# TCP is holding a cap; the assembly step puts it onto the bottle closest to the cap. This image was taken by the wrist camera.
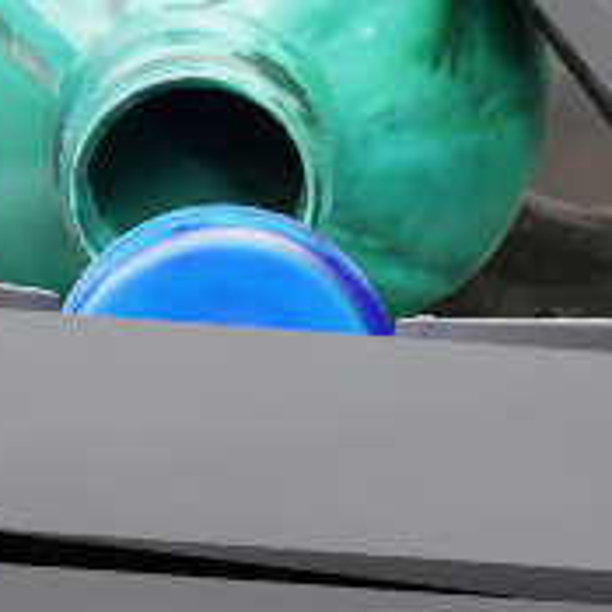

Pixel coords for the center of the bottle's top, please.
(195, 197)

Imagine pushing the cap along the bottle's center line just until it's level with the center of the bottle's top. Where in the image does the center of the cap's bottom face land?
(221, 323)

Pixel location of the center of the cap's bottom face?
(222, 377)

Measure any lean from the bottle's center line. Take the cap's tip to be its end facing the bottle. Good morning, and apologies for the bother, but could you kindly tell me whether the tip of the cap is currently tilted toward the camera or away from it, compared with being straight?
Away

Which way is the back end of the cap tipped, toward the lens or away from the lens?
Toward the lens

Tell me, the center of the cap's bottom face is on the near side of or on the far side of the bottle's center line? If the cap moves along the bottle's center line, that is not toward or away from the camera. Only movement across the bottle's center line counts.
Far side

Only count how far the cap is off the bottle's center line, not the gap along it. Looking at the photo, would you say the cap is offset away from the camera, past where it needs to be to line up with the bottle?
Yes

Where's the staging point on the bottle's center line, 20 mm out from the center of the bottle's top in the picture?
(194, 255)

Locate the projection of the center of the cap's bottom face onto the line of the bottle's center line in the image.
(194, 241)

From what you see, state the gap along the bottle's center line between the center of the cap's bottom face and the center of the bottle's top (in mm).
15.5 mm
